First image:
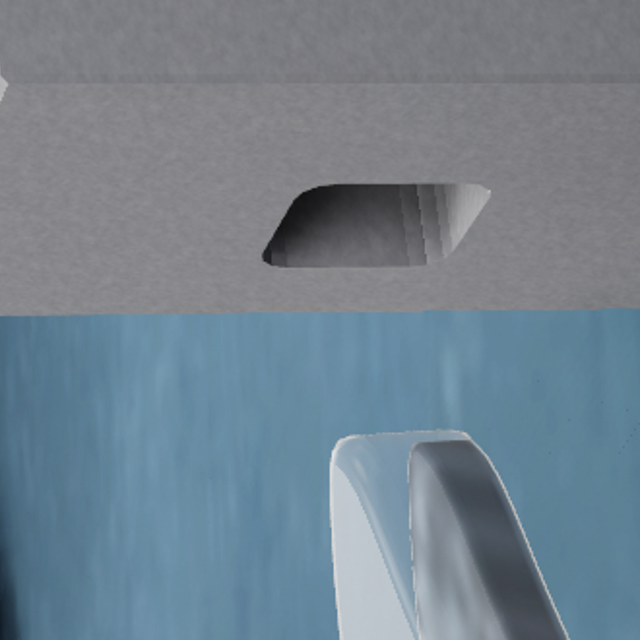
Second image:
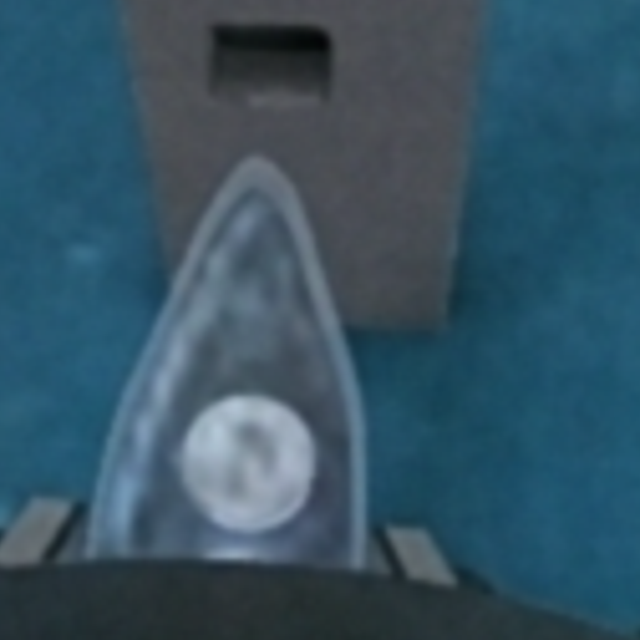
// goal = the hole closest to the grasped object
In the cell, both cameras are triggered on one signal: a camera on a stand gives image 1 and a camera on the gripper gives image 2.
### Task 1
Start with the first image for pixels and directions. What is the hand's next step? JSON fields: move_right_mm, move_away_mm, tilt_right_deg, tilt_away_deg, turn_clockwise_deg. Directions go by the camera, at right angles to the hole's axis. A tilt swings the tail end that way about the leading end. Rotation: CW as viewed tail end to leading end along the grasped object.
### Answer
{"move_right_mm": 0.3, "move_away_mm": 0.1, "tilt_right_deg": -5, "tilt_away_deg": -1, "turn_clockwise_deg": -6}
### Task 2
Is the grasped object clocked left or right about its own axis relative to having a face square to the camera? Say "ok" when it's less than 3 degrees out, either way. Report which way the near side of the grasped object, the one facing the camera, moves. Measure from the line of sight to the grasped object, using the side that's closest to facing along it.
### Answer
right
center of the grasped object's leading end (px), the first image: [397, 430]
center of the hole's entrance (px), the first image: [374, 226]
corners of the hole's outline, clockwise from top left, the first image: [303, 184], [499, 183], [443, 266], [253, 268]
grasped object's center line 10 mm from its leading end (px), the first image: [420, 532]
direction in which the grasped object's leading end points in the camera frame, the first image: [-0.17, -0.91, 0.38]
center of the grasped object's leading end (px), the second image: [257, 174]
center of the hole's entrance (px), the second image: [267, 65]
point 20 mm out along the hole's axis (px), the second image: [257, 173]
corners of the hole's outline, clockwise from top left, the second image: [198, 22], [332, 26], [332, 106], [207, 102]
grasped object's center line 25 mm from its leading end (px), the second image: [243, 335]
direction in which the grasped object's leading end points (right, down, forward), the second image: [0.09, -0.88, 0.47]
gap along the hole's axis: 20.4 mm
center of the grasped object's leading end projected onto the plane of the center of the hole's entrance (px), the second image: [267, 64]
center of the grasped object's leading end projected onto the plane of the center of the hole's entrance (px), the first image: [371, 226]
